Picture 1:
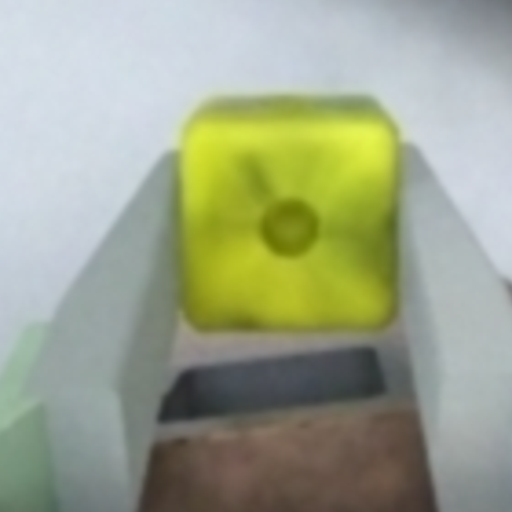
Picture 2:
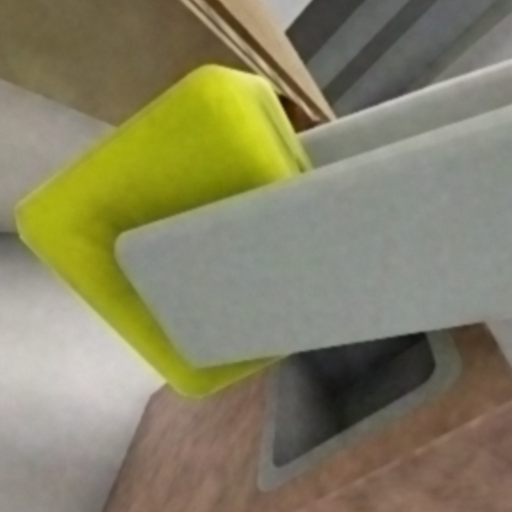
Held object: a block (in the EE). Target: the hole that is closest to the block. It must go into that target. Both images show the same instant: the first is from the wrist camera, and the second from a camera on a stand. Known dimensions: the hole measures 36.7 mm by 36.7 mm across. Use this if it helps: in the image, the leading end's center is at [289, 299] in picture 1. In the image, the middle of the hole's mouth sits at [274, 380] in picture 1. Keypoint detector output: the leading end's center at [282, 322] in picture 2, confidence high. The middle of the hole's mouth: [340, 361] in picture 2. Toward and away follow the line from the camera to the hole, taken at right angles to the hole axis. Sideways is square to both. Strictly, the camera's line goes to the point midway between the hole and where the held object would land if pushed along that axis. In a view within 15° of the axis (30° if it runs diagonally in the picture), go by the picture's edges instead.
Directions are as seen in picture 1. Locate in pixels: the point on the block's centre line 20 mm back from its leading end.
[289, 188]
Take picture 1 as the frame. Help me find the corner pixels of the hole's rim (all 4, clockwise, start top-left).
[183, 368], [374, 345], [388, 395], [147, 425]
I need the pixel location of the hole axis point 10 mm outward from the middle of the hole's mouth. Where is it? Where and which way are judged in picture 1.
[267, 321]
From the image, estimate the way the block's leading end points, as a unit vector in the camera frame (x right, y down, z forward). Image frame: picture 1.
[-0.01, 1.00, 0.08]
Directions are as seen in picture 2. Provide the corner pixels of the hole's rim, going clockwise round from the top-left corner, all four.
[281, 353], [400, 265], [440, 374], [271, 473]
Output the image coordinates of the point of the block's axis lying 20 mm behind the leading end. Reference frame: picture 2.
[215, 226]
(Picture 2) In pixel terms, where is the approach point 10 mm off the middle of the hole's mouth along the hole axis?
[307, 330]
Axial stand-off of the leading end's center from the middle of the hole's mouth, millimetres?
12.5 mm
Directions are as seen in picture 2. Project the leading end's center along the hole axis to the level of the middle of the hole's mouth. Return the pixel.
[324, 359]
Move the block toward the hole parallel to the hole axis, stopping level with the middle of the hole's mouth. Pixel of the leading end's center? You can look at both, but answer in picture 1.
[297, 372]
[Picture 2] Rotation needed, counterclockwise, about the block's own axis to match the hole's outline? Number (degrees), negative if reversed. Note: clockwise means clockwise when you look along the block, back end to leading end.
-2
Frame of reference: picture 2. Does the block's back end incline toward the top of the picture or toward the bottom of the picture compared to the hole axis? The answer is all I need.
Up
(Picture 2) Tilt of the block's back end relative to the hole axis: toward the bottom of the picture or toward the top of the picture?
Up
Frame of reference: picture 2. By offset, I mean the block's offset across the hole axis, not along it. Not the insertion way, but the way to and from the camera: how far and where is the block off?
5.4 mm too far from the camera
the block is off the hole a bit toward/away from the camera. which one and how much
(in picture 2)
away, 5.4 mm
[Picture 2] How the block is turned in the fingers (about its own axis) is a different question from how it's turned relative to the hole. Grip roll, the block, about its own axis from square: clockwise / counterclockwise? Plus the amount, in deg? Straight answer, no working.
2° counterclockwise
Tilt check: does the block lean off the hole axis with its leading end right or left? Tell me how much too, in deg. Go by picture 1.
6° left
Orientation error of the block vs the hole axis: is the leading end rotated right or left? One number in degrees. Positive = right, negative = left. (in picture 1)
-6
